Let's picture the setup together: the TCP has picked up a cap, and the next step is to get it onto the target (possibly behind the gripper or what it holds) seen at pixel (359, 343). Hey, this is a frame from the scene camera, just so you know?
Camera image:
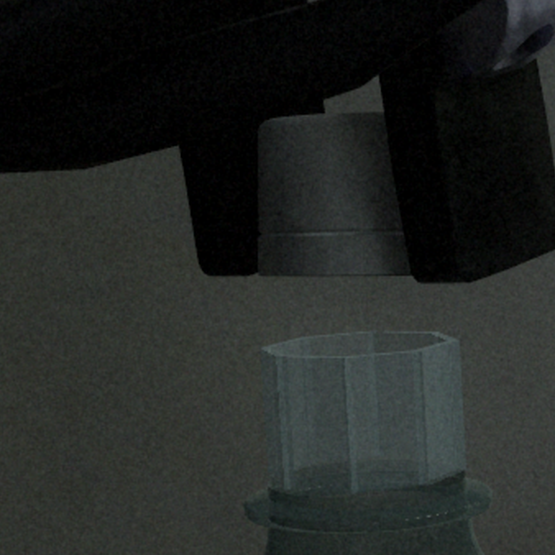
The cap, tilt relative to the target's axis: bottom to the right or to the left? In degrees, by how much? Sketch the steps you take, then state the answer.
Bottom at (379, 275)
20 mm back along its center line: (377, 119)
If it were straight, that would be at (370, 119)
The difference has a component of 6.4 px to the right
At about 7.83 px/mm, that's 6.4 / 7.83 = 0.8 mm
Its top leans asin(0.8 / 20) = 2° that way, so its bottom points to the left
So: left, 2°

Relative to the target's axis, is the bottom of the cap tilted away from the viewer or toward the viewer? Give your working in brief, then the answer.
If it were straight, the cap would be seen about 84° from end-on
It's seen about 89° from end-on
Its top leans 89 - 84 = 5° away from the viewer, so its bottom points toward the viewer
So: toward

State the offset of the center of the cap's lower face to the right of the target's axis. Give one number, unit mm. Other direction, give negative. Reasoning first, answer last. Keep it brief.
Bottom at (379, 275), target at (359, 343)
Gap along the axis ≈ 8.6 mm
Pushed straight on, it lands at (382, 341)
Its miss has a component of 22.9 px to the right
Scale that way ≈ 7.77 px/mm
Offset = 22.9 / 7.77 = 2.9 mm
So: 2.9

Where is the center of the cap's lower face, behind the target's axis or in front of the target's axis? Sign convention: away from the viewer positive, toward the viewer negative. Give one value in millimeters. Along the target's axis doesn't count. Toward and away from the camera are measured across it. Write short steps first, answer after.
Bottom at (379, 275), target at (359, 343)
Gap along the axis ≈ 8.6 mm
Pushed straight on, it lands at (382, 341)
Its miss has a component of 0.5 px away from the viewer
Scale that way ≈ 1.0 px/mm
Offset = 0.5 / 1.0 = 0.5 mm
So: 0.5

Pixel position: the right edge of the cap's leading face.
(500, 273)

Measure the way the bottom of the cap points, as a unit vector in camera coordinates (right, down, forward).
[0.01, 1.00, 0.03]

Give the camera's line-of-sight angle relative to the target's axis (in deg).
83°

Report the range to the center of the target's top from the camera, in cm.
29.6 cm

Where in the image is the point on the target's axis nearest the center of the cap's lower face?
(356, 277)

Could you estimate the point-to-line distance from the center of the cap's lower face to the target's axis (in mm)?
3.0 mm
